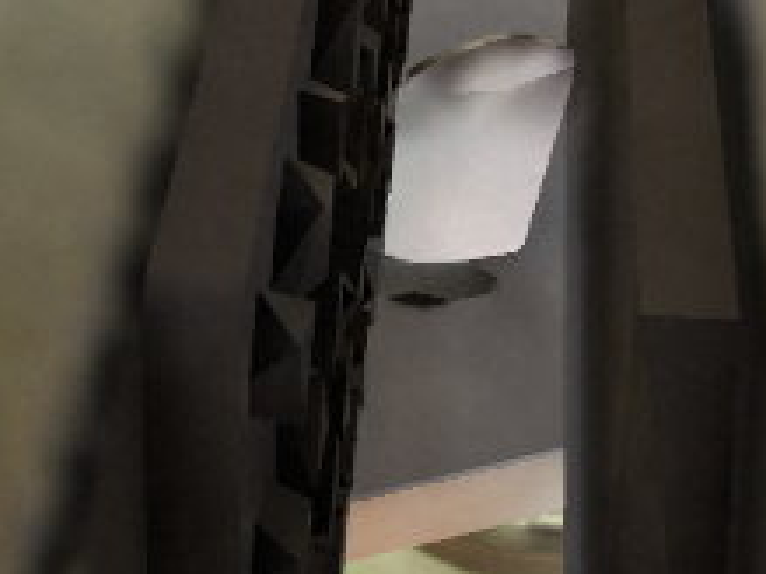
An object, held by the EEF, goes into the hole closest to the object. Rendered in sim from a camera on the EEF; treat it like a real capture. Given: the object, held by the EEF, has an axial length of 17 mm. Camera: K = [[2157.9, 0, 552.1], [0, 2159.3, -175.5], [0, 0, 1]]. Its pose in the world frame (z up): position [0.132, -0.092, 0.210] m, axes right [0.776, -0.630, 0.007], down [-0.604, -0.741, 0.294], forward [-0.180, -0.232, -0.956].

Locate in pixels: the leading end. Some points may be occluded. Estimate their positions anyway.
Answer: (438, 251)
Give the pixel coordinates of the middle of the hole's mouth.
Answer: (427, 279)
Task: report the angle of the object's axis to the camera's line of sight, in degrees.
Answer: 29 degrees
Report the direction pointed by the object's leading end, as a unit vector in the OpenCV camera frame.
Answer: [-0.18, 0.62, 0.76]
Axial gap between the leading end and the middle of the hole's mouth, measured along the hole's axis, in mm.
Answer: Can't tell exactly when looking along the axis: probably 27 to 41 mm. A look from the side would help.
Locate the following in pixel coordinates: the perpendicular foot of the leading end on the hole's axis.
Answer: (496, 121)
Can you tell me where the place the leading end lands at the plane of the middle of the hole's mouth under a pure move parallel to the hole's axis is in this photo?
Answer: (379, 384)
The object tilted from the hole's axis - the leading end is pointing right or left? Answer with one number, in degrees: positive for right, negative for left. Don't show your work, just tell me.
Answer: -2
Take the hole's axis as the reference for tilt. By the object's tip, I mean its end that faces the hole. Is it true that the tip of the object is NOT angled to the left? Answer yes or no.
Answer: no
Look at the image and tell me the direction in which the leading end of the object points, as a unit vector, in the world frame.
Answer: [-0.66, -0.52, -0.54]
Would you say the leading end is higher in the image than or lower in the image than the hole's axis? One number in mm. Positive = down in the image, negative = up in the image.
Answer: +6.2
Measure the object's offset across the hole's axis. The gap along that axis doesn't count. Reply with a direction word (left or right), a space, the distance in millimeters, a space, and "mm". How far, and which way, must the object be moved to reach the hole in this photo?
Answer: right 2.6 mm
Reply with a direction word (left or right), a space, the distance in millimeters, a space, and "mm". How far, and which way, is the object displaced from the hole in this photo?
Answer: left 2.6 mm
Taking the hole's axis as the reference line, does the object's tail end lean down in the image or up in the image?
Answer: Up
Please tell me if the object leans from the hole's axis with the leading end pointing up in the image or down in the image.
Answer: Down
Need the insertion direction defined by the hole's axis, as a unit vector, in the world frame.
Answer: [-0.54, -0.42, -0.73]
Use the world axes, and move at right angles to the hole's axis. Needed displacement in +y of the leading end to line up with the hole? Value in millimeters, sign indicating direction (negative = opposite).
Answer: +1.7
